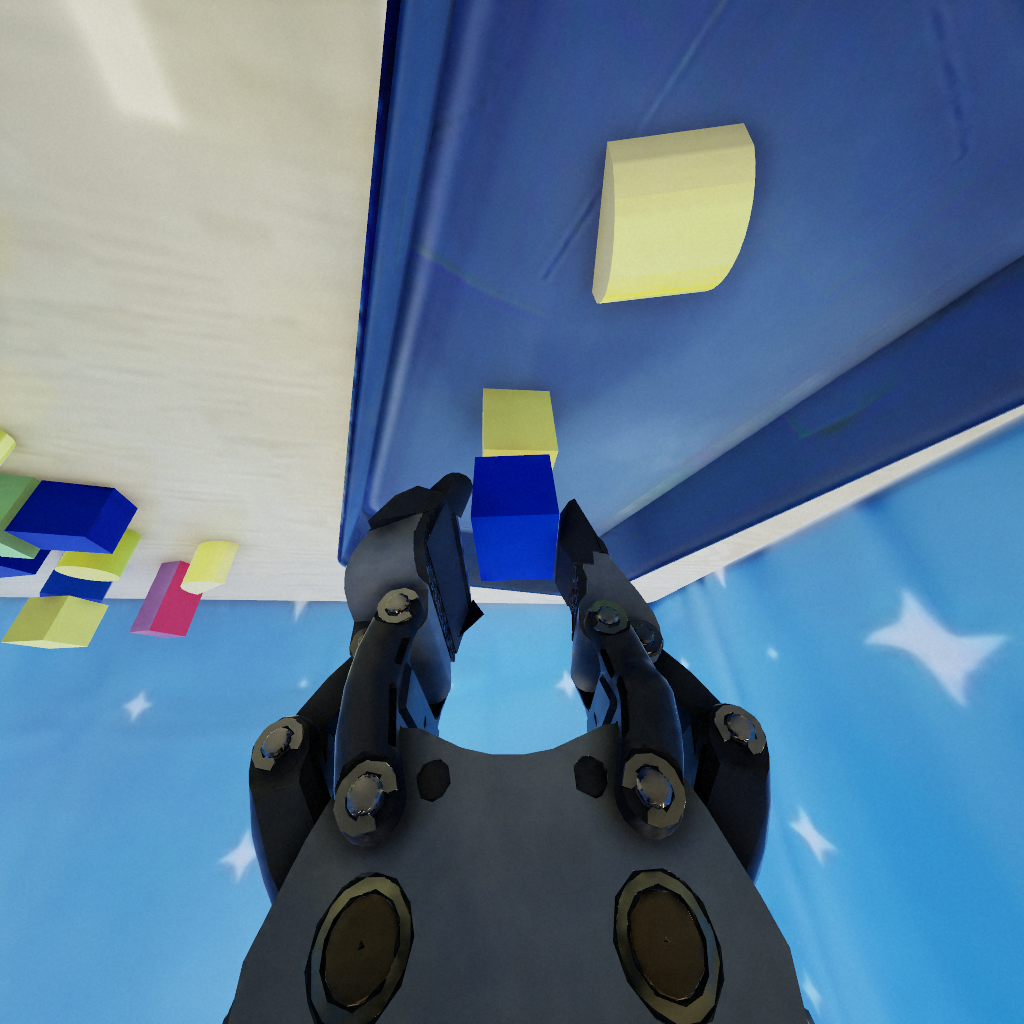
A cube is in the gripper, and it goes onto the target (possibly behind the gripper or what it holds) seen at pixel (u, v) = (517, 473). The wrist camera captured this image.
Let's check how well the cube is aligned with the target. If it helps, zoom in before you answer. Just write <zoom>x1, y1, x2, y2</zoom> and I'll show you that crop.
<zoom>430, 440, 600, 610</zoom>
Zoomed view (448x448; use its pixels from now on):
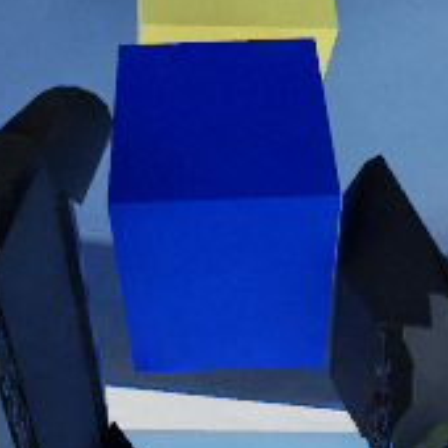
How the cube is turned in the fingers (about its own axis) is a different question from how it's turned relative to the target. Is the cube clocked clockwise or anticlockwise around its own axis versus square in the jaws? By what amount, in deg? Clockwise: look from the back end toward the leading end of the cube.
0°
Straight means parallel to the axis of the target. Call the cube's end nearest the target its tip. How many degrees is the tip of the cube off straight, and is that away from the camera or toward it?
14°, away from the camera
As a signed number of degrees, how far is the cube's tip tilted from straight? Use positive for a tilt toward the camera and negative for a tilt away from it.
-14°
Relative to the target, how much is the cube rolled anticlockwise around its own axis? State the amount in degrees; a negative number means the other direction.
6
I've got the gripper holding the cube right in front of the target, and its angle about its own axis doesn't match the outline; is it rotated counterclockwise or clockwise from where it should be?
It's rotated 6° counterclockwise from where it should be.
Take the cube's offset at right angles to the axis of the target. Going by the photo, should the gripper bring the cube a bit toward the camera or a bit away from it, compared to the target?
A bit toward the camera, 3.0 mm.
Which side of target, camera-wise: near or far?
Far.
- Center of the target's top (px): (231, 87)
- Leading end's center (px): (220, 135)
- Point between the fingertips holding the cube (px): (223, 208)
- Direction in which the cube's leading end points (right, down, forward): [-0.03, -0.72, 0.69]
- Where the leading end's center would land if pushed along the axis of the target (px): (218, 99)
